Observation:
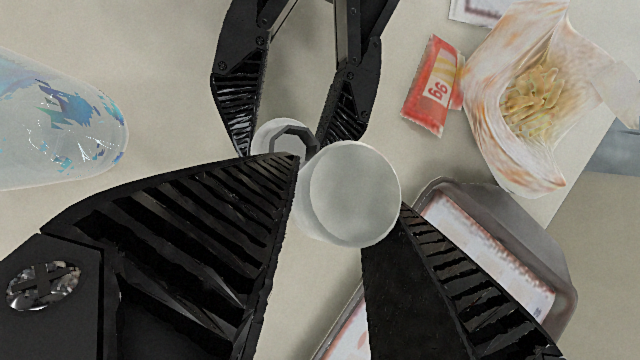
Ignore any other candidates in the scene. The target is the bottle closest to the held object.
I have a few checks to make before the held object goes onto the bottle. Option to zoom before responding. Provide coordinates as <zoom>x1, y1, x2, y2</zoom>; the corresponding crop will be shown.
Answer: <zoom>250, 80, 440, 270</zoom>
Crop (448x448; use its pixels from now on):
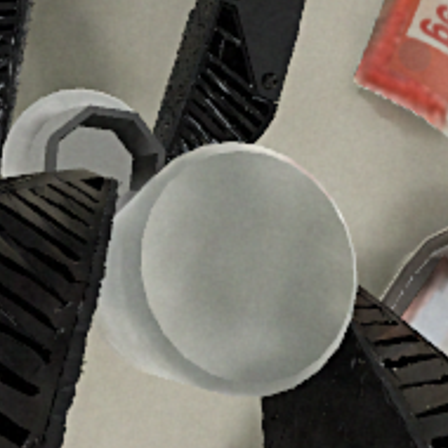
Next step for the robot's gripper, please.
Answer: Tilt the held object's back end 2.9° left and 15.8° toward the bottom of the picture, pivoting on its leading end. Shift the held object 7 mm left and 18 mm toward the top of the picture. Then push it straight on.
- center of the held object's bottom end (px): (174, 284)
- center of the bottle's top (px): (107, 166)
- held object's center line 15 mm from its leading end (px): (212, 274)
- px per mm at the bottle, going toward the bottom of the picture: 5.8
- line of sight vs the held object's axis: 18.7°
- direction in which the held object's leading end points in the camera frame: [-0.29, 0.17, 0.94]
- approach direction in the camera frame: [-0.25, -0.11, 0.96]
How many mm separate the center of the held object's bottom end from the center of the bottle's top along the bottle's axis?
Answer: Can't tell exactly when looking along the axis: about 13 to 24 mm. A side view would settle it.
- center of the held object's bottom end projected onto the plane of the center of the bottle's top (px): (148, 265)
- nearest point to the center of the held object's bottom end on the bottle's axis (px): (125, 164)
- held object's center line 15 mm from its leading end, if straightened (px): (207, 308)
